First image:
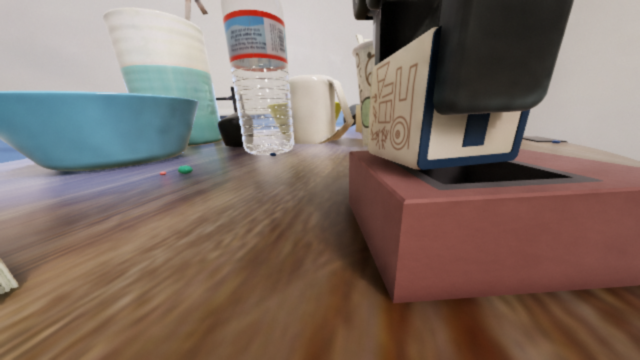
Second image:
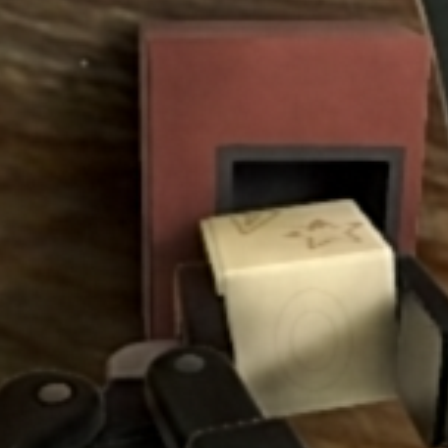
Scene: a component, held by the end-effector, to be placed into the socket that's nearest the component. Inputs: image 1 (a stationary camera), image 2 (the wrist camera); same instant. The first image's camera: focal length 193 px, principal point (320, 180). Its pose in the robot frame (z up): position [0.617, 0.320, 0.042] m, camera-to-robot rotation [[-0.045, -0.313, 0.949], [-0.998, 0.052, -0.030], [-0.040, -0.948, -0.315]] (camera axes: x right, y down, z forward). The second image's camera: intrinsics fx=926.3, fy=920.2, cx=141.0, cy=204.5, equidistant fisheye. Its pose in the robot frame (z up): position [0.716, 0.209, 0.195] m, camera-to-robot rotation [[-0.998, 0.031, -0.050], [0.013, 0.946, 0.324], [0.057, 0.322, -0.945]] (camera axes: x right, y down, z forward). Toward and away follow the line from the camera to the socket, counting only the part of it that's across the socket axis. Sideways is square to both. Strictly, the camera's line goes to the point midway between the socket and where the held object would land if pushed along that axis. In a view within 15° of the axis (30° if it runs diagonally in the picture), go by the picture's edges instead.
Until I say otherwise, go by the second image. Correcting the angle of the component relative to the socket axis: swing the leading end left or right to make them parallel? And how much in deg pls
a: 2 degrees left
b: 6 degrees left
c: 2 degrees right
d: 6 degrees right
a

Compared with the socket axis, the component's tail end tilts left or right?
left

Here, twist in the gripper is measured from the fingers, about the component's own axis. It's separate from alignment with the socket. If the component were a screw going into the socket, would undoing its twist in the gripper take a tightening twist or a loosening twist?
It would take a tightening twist of 7 degrees.

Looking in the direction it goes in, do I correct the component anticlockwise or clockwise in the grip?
clockwise

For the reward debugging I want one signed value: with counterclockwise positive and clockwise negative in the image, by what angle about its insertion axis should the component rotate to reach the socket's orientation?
-8°

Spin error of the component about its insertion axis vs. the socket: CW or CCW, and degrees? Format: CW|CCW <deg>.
CCW 8

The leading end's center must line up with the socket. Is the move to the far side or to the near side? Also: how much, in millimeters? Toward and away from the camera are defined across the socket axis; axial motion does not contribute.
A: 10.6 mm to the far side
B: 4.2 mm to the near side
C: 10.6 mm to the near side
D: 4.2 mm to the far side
B

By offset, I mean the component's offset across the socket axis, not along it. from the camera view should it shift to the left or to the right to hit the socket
to the right

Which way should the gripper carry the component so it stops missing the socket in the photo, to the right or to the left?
It should carry it to the right.

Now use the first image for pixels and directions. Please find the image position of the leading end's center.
(427, 156)

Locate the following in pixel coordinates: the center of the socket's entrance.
(460, 164)

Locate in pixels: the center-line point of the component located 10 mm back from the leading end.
(431, 124)

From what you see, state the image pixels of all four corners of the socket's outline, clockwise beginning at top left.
(390, 156), (470, 152), (577, 177), (444, 184)

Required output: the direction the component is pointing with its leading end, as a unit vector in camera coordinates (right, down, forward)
[0.05, 0.96, 0.28]

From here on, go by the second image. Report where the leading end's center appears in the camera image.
(285, 275)

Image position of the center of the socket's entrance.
(309, 235)

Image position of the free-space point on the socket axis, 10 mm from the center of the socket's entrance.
(321, 253)

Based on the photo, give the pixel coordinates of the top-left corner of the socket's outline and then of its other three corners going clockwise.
(232, 160), (390, 157), (378, 302), (229, 310)

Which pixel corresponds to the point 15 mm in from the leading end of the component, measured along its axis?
(298, 307)

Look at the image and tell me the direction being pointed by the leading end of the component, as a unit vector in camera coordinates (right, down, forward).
[-0.03, -0.33, 0.94]

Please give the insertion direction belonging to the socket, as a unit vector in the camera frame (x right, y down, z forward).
[-0.06, -0.32, 0.94]

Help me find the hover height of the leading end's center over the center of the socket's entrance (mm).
1.9

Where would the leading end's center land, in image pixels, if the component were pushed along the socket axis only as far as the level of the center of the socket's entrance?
(283, 271)

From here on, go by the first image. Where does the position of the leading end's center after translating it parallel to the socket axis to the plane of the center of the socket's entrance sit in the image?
(426, 162)
